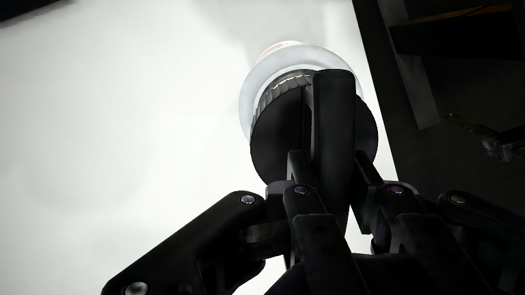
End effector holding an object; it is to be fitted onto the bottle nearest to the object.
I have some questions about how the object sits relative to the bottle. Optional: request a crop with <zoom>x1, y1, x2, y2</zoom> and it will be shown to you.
<zoom>200, 30, 420, 250</zoom>
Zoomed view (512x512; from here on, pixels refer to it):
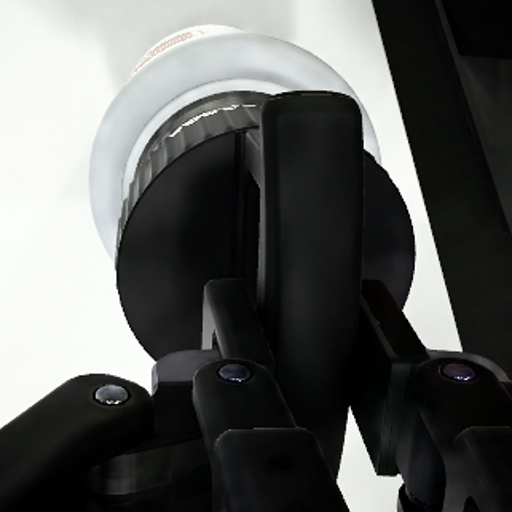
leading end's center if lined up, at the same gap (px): [247, 224]
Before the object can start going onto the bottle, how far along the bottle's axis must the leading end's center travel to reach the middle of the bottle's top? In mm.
Hard to tell from nearly end-on: probably 6 to 30 mm. A look from the side would help.
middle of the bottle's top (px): [242, 211]
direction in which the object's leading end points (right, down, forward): [-0.03, -0.40, 0.92]
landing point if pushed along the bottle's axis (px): [247, 223]
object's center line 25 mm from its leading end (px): [268, 277]
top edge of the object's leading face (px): [260, 102]
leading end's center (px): [252, 237]
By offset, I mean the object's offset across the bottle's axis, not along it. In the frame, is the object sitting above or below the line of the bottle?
Below
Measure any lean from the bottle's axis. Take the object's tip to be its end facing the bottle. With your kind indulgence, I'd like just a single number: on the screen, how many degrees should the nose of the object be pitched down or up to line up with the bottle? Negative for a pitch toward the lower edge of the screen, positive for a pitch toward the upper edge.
-7°
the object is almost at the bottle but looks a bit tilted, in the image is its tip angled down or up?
its tip is angled up.
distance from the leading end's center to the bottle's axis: 3.6 mm
